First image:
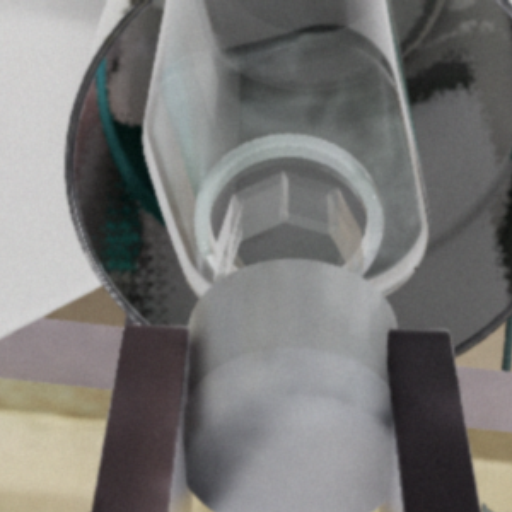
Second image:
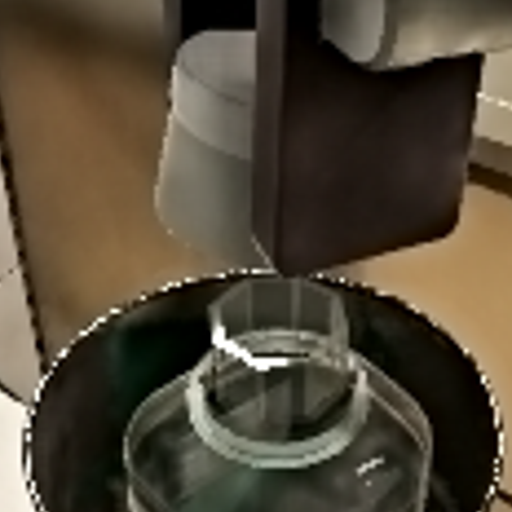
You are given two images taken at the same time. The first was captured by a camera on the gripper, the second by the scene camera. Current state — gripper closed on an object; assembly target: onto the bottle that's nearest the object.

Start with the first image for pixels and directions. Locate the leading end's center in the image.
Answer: [293, 334]

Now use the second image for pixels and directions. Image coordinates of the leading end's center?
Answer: [253, 214]

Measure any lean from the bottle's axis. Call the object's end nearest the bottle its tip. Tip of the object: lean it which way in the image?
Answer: Right

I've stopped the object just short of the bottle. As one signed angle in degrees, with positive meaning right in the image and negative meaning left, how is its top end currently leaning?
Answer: 11°

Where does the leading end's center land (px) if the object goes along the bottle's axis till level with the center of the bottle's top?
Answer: [256, 322]

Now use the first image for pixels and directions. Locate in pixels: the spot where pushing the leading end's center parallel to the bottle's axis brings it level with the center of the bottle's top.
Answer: [292, 258]

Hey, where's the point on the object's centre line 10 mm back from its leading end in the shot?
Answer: [292, 402]

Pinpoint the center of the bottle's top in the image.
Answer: [289, 278]

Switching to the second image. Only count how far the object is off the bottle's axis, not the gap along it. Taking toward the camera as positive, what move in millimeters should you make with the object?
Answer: -0.8 mm

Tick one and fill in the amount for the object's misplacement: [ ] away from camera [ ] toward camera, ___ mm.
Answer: Toward camera, 0.8 mm

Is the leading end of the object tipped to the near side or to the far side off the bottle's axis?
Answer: Near side

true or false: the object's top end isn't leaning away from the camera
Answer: false

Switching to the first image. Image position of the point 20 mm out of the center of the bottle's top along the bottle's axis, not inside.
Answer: [289, 372]

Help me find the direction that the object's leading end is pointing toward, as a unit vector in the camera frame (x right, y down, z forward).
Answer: [-0.01, -0.73, 0.68]

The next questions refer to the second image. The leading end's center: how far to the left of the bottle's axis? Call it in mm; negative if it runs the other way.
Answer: 2.7

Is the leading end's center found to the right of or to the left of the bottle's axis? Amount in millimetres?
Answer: Left, 2.7 mm

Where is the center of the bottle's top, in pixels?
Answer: [278, 318]

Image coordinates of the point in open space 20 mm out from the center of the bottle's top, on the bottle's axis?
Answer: [276, 186]

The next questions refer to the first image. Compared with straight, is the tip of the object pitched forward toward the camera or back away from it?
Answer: The tip is pitched forward toward the camera.

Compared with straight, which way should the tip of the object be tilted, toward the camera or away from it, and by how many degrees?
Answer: Away from the camera, 12°
